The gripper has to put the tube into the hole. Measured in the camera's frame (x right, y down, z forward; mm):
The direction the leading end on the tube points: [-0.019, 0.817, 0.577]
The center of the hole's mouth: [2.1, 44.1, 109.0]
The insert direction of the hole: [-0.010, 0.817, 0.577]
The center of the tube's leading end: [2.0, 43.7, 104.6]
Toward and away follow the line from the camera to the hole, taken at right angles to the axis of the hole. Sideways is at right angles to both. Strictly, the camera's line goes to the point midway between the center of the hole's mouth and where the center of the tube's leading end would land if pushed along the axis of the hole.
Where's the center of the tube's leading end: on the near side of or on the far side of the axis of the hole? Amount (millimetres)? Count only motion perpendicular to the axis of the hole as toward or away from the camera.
Near side, 3.3 mm
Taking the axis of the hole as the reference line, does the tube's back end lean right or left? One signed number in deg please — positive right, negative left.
0
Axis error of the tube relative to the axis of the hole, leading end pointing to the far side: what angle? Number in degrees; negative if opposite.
0
